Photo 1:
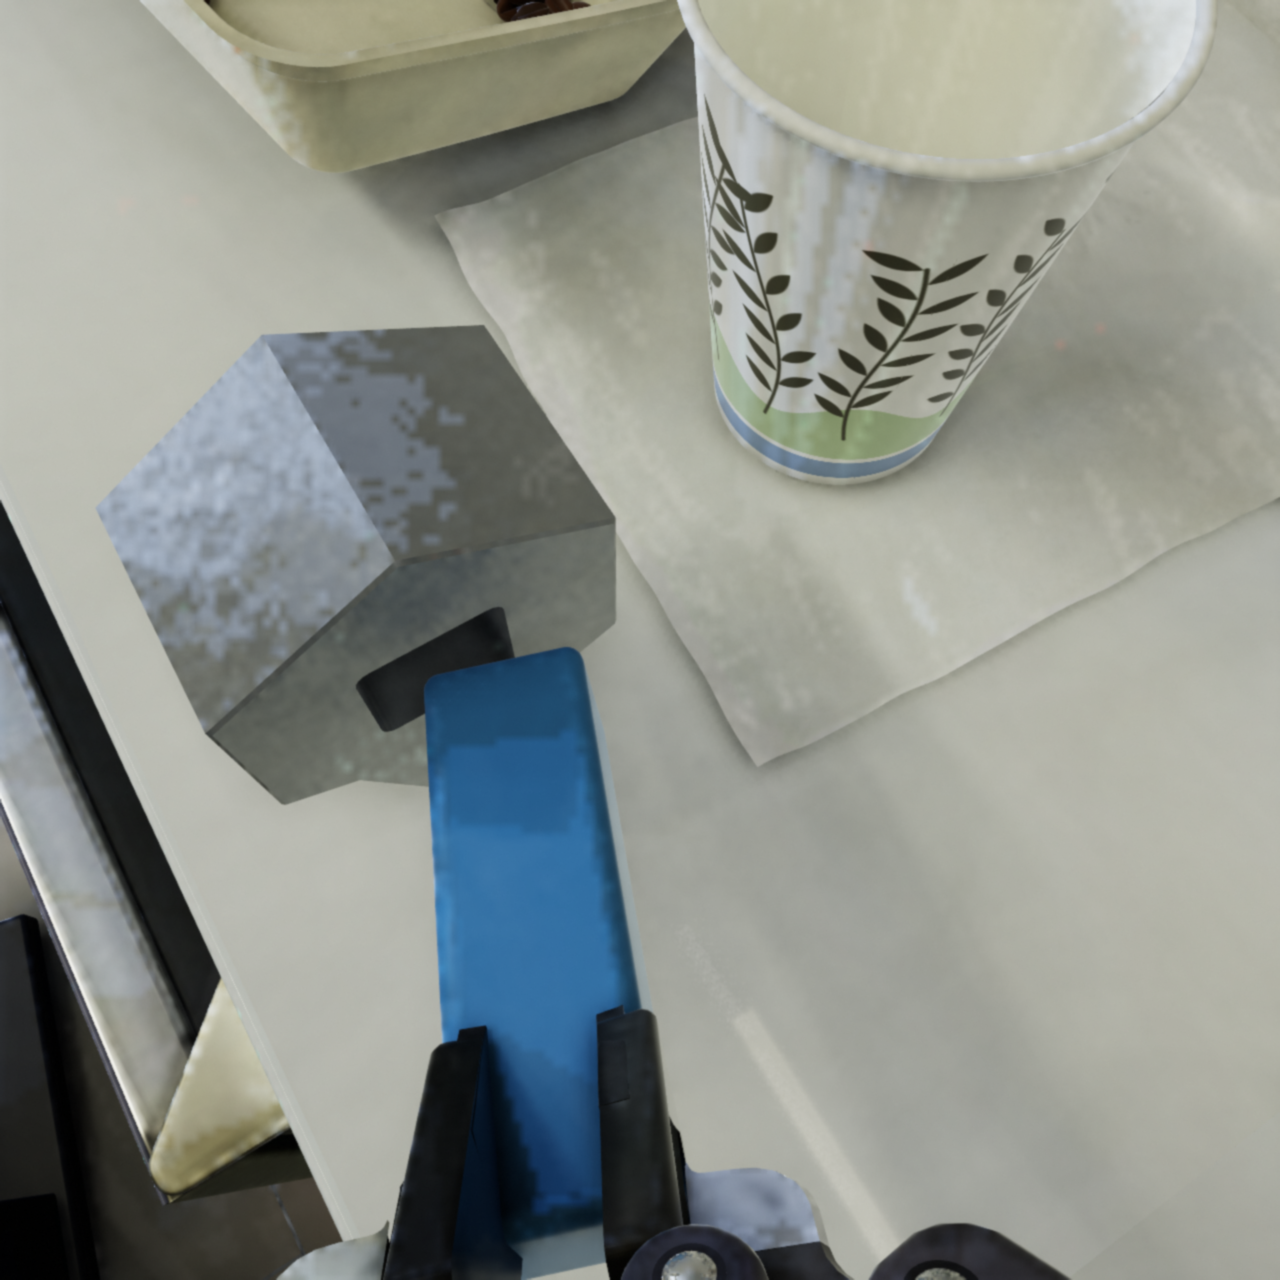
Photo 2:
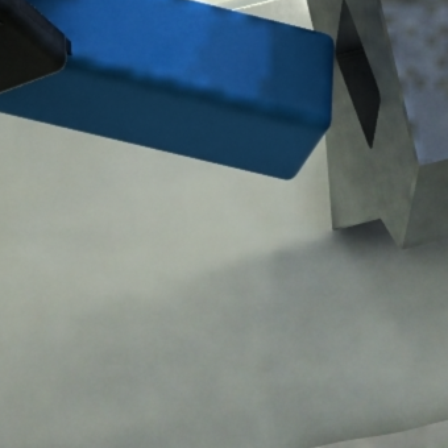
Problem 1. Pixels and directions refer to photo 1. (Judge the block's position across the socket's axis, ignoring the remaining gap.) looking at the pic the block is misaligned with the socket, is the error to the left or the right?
to the right
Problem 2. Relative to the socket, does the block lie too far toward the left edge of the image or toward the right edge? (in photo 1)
It lies too far toward the right edge.
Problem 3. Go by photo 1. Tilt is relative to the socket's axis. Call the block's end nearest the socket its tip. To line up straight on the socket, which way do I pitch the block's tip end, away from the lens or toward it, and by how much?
Toward the lens, 19°
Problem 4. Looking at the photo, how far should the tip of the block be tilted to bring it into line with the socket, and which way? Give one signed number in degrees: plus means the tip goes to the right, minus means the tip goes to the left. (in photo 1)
-20°
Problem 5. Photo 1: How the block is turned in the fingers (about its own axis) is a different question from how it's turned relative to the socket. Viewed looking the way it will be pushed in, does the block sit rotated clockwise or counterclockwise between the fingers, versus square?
counterclockwise
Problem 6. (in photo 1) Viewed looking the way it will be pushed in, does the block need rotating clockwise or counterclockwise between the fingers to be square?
clockwise
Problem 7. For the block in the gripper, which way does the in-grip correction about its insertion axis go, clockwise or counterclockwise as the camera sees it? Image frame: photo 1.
clockwise
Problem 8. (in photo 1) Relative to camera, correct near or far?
Far
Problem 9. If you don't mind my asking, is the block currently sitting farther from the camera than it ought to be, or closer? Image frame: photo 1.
closer
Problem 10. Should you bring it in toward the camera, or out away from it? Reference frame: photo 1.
Out away from it
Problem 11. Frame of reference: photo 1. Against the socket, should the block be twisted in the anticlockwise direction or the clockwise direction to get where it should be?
clockwise
